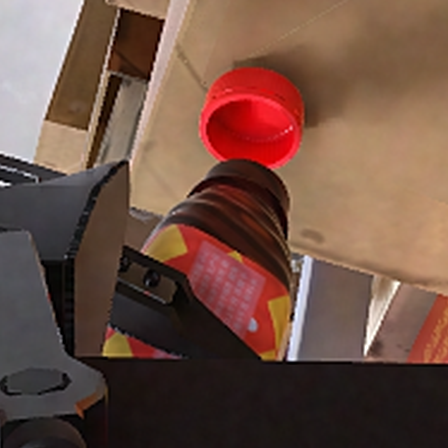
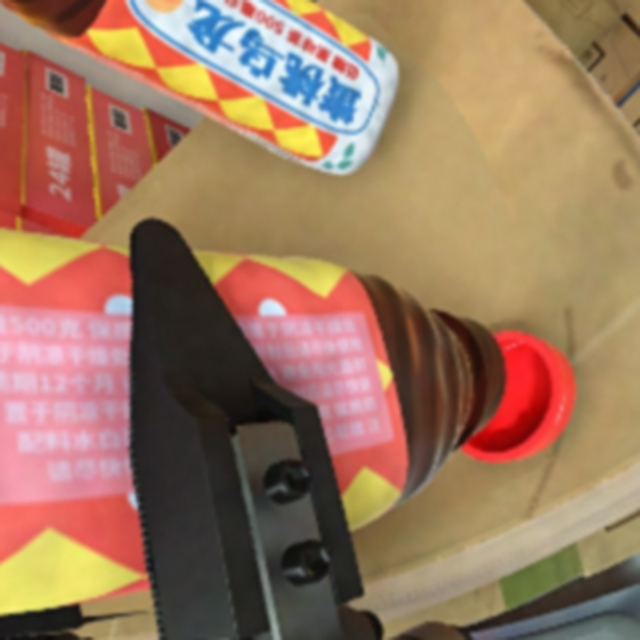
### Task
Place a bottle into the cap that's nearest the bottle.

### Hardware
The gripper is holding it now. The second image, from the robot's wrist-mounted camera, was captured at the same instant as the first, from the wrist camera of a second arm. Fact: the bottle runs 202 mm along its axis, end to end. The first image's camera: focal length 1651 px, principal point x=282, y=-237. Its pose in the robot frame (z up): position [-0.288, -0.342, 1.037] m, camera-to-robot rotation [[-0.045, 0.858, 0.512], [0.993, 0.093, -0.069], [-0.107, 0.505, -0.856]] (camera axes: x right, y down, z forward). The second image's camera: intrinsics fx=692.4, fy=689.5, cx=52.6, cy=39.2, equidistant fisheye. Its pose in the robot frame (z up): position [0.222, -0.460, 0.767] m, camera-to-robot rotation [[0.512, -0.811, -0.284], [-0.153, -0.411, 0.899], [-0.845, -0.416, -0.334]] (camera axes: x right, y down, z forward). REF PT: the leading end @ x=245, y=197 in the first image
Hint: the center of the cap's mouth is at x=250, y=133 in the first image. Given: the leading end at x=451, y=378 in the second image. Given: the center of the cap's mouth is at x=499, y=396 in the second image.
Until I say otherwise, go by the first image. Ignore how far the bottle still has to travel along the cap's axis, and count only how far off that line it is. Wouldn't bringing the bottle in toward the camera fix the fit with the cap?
Yes
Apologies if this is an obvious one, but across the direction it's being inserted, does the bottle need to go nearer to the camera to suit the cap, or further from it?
nearer
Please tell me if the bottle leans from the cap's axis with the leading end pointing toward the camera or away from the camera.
Away
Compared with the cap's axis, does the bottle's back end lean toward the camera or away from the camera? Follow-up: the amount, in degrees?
Toward, 9 deg
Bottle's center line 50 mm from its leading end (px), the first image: x=210, y=282
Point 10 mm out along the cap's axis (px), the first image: x=246, y=151
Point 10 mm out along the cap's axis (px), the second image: x=485, y=394
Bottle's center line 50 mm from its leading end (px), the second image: x=328, y=403
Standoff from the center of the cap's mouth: 31.8 mm
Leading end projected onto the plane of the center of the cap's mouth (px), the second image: x=500, y=386
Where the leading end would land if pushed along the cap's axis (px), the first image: x=255, y=137
